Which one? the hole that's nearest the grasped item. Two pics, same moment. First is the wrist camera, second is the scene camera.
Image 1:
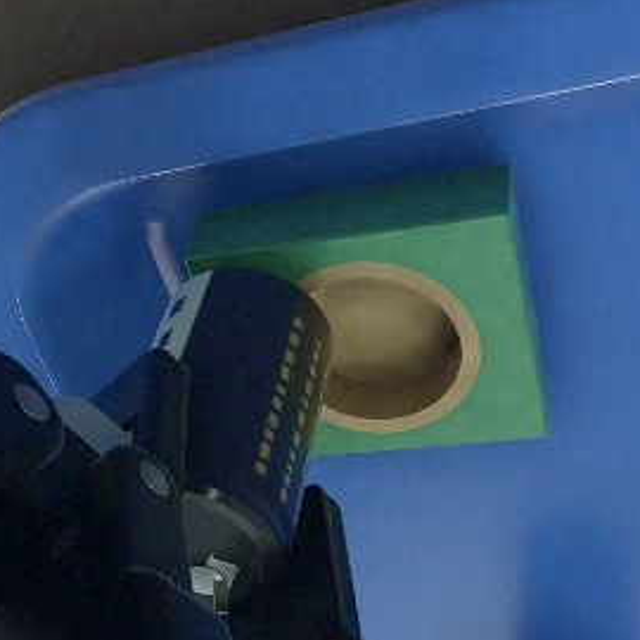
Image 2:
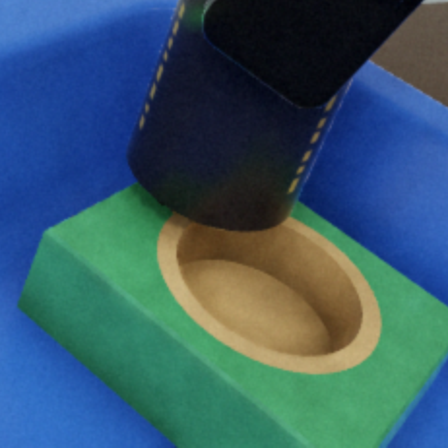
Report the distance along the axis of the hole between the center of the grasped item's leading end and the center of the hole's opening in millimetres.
3.1 mm

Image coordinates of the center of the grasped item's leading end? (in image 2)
(209, 176)

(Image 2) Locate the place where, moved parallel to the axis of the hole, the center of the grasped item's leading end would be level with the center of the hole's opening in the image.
(203, 190)

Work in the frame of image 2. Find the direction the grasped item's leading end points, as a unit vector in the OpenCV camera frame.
[-0.32, 0.85, 0.42]

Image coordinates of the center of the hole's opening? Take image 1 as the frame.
(371, 351)

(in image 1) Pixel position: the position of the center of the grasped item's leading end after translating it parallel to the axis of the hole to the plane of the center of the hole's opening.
(251, 325)

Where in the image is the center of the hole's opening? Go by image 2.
(270, 278)

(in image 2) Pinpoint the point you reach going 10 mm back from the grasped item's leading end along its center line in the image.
(228, 129)

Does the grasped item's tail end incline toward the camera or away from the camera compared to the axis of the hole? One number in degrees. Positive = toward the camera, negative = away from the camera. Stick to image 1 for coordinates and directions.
-1

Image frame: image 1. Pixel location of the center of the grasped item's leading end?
(248, 335)

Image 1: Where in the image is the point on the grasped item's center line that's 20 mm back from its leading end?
(225, 410)

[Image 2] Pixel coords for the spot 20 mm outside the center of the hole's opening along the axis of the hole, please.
(320, 180)

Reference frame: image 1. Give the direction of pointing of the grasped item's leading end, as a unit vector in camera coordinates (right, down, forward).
[0.21, -0.59, 0.78]

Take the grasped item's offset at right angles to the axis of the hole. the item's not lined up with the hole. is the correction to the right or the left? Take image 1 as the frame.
to the right

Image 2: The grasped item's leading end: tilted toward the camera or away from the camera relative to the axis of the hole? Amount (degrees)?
Away, 1°

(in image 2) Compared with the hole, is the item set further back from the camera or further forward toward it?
Further back

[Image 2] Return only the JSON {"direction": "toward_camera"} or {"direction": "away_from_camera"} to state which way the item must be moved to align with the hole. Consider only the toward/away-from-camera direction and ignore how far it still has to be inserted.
{"direction": "toward_camera"}

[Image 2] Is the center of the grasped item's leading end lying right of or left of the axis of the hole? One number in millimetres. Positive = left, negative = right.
16.1

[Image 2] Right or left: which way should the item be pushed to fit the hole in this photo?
It should be pushed to the right.
